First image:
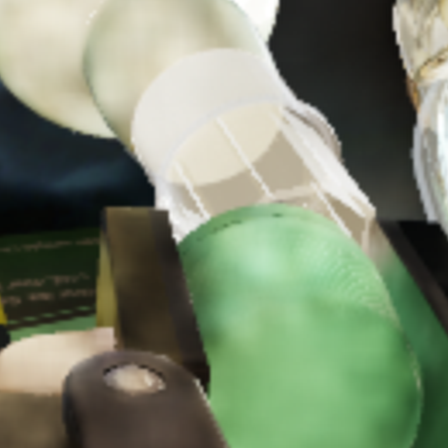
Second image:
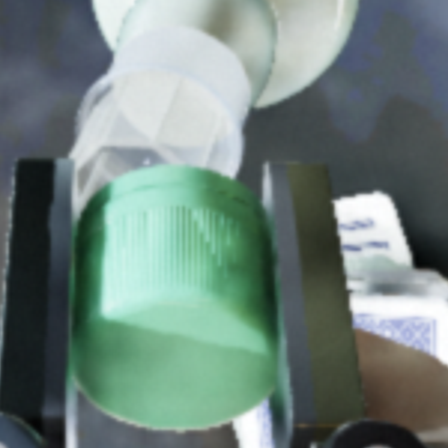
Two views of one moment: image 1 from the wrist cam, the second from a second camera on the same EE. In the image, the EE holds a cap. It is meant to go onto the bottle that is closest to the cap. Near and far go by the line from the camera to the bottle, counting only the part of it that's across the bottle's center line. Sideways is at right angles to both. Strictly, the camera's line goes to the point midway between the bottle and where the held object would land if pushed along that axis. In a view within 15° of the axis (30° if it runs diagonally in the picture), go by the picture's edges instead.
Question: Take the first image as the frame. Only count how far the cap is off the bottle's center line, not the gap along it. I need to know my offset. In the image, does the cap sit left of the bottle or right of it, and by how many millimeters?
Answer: Left of it, 6.3 mm

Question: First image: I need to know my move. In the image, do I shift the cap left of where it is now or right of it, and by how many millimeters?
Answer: Right of it, 6.3 mm

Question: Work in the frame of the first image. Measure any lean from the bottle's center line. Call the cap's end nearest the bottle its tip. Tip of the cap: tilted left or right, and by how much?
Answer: Right by 6°

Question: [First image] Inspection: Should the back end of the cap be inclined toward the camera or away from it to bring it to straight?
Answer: The back end should be inclined 15° away from the camera.

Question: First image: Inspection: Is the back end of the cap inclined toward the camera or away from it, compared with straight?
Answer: The back end is inclined 15° toward the camera.

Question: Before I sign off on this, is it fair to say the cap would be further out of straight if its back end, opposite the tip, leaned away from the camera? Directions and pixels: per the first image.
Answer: No
